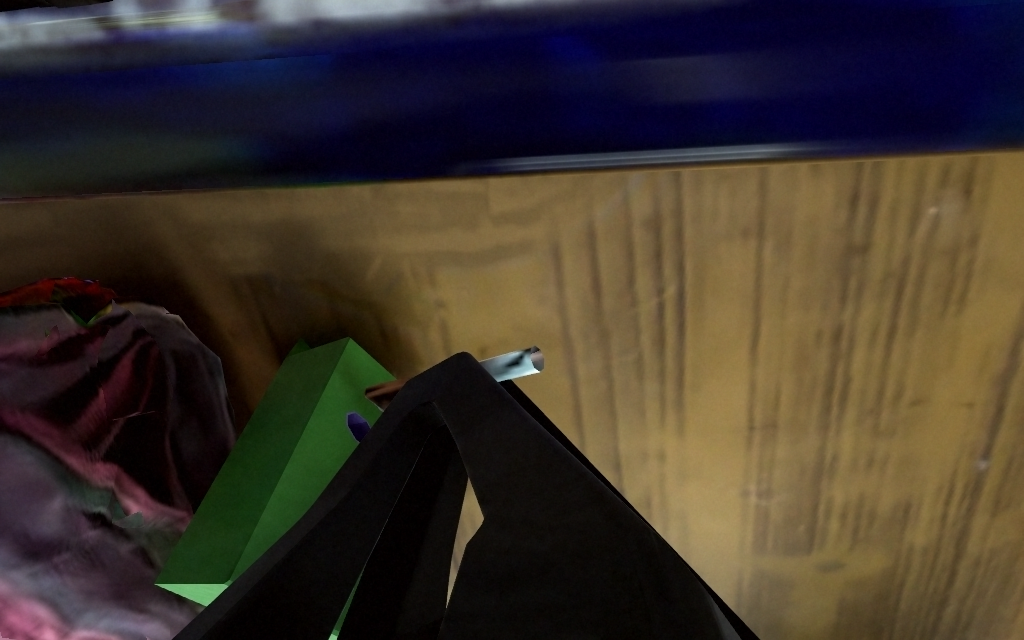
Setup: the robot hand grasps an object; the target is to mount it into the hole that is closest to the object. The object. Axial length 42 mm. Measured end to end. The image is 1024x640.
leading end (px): (371, 402)
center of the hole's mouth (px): (361, 430)
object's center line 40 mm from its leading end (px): (529, 361)
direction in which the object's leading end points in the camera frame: [-0.83, 0.25, 0.50]
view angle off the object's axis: 44.3 degrees
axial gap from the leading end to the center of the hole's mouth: 1.7 mm
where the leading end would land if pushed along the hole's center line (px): (365, 403)
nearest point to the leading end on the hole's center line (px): (366, 429)
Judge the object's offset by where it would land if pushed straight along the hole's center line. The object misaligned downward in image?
No
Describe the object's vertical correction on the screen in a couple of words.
Move it down
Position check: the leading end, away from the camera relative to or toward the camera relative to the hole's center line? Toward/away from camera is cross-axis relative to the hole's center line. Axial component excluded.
away
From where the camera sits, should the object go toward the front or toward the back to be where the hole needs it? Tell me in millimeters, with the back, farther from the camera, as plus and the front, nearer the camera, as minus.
-2.5 mm
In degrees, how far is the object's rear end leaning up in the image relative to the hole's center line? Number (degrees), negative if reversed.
1.0
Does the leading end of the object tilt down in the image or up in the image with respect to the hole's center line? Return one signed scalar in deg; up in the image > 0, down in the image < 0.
-1.0
